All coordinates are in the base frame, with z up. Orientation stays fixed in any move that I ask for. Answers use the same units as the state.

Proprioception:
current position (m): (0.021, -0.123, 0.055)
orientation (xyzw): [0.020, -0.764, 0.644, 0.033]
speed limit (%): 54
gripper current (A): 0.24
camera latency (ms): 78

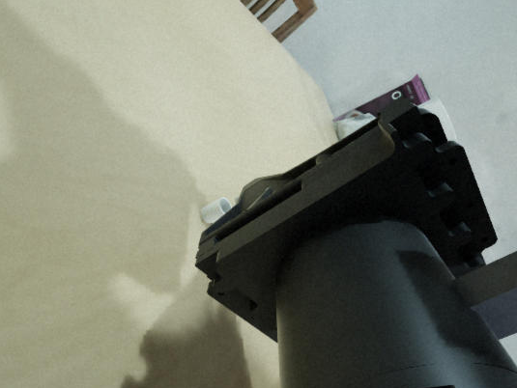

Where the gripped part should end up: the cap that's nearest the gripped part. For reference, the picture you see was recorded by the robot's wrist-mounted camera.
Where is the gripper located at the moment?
(0.021, -0.123, 0.055)
